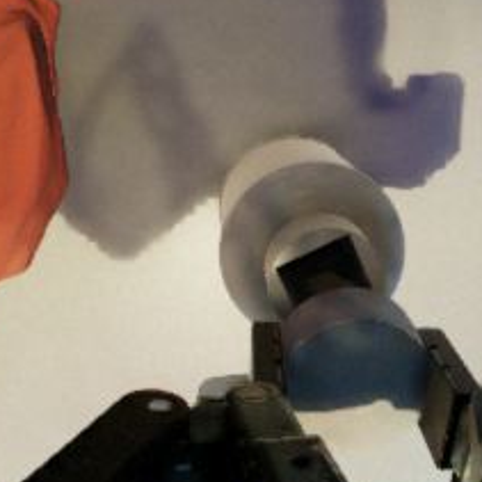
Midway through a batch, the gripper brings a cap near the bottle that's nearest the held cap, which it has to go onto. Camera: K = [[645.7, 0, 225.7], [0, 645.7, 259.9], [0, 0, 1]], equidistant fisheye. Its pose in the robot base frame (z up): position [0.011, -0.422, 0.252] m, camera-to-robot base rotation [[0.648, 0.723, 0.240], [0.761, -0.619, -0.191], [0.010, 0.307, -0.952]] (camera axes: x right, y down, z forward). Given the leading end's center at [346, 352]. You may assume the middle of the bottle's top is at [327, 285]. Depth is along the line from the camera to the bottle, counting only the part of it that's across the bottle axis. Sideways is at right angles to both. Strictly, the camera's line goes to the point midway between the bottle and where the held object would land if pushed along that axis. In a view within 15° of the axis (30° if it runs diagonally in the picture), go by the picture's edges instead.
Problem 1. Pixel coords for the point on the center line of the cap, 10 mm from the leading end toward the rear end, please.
[351, 372]
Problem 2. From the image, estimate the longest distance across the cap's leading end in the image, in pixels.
142
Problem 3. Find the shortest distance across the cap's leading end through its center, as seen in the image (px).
121
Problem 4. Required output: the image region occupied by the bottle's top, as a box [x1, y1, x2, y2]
[268, 227, 385, 339]
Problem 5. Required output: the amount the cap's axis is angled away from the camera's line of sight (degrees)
32
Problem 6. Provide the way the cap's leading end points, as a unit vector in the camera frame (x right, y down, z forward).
[0.04, -0.38, 0.92]
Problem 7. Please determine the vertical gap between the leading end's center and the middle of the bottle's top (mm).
4.0
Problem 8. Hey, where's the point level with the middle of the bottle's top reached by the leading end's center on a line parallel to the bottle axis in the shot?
[343, 345]
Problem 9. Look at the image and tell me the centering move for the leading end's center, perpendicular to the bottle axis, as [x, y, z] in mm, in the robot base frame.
[-16.9, 7.3, 0.0]
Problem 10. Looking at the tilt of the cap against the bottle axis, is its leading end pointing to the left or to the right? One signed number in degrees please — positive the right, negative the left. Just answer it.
5
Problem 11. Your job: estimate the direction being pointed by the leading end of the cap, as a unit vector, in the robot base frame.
[-0.03, 0.09, -1.00]
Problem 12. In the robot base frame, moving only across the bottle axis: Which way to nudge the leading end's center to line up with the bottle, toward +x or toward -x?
-x
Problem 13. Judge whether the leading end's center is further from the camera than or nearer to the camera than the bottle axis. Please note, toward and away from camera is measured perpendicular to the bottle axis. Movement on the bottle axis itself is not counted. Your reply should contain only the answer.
further
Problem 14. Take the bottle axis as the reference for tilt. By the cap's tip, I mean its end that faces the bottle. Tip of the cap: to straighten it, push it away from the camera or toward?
Away
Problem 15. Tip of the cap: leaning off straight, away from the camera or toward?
Toward
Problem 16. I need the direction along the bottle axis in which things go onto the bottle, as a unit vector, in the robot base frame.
[0.00, 0.00, -1.00]
